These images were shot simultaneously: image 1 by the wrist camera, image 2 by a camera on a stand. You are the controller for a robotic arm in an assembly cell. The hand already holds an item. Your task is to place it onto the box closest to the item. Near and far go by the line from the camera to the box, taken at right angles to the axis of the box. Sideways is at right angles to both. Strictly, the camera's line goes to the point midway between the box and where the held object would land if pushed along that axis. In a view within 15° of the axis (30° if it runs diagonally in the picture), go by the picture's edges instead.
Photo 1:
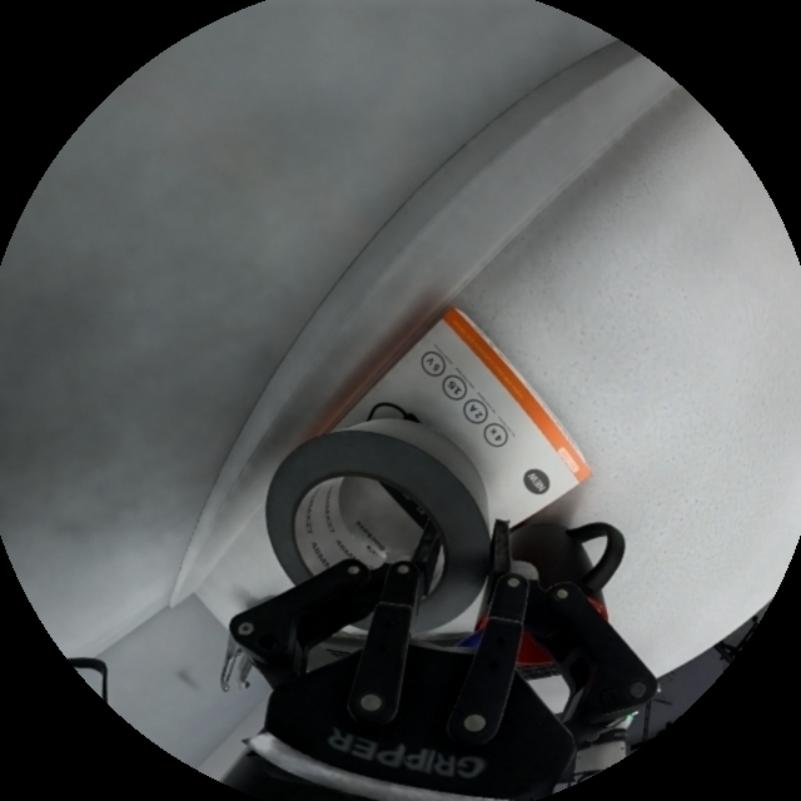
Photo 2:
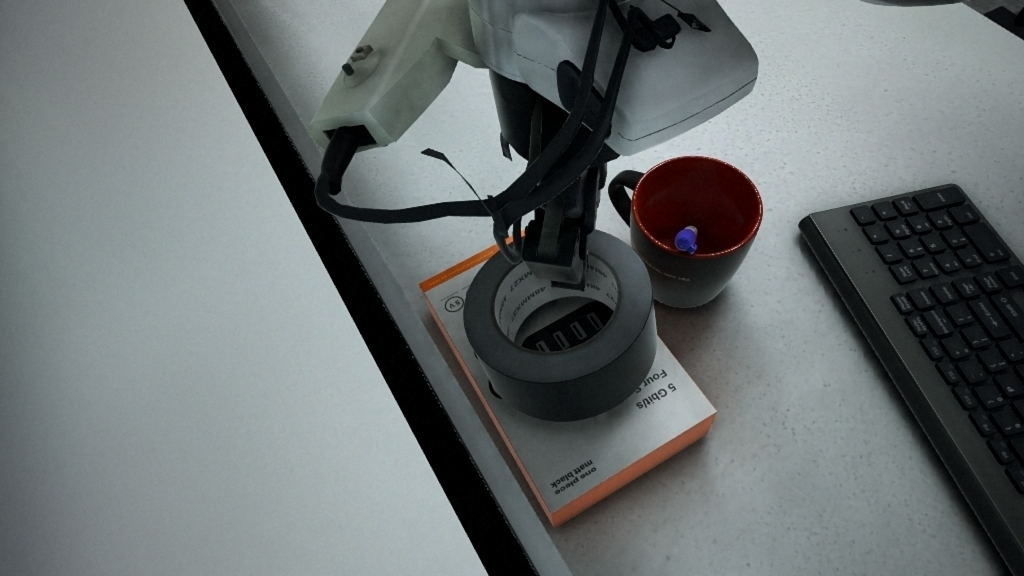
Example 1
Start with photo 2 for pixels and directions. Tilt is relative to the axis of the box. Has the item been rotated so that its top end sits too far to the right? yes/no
no

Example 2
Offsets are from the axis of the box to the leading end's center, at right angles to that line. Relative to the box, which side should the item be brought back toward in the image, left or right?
Left

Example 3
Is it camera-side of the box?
Yes.

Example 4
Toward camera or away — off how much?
7.2 mm toward the camera.

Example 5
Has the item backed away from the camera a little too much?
No

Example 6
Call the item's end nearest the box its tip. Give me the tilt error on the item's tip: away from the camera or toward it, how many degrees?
Toward the camera, 7°

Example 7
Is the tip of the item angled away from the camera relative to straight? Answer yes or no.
no

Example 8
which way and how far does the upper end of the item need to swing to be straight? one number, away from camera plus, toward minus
-7°
